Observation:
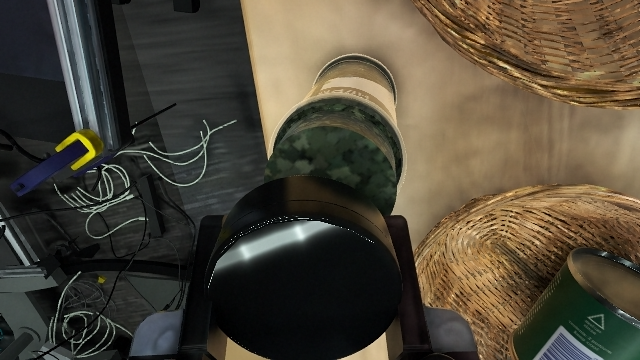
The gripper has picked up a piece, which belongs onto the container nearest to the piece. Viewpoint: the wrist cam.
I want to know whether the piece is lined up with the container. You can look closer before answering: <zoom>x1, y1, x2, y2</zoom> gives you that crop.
<zoom>180, 40, 500, 360</zoom>
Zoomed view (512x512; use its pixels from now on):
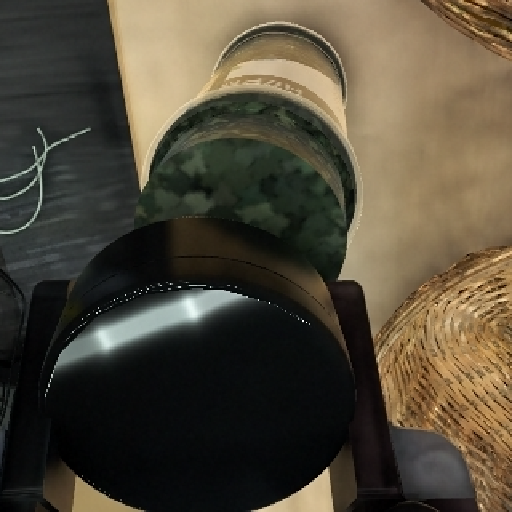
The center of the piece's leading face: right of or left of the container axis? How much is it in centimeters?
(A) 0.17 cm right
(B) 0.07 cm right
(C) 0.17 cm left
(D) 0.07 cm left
C
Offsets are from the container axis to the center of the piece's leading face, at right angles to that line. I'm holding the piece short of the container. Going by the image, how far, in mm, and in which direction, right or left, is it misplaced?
1.7 mm, left
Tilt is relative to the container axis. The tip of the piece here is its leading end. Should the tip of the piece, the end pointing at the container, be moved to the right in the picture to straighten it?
Yes
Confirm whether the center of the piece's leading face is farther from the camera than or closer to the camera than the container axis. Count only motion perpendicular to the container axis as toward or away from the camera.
farther
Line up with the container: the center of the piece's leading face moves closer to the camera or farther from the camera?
closer
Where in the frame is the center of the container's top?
[238, 240]
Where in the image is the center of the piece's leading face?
[200, 337]
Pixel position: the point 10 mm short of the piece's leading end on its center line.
[199, 373]
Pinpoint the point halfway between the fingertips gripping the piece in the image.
[202, 289]
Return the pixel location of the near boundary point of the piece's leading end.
[233, 219]
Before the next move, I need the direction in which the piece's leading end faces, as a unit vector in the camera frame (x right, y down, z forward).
[-0.01, -0.45, 0.90]
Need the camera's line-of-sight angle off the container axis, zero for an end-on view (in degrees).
29
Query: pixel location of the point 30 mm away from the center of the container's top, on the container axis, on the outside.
[212, 334]
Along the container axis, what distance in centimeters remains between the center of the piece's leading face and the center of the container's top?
1.35 cm
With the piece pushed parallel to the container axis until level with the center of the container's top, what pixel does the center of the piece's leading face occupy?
[212, 296]
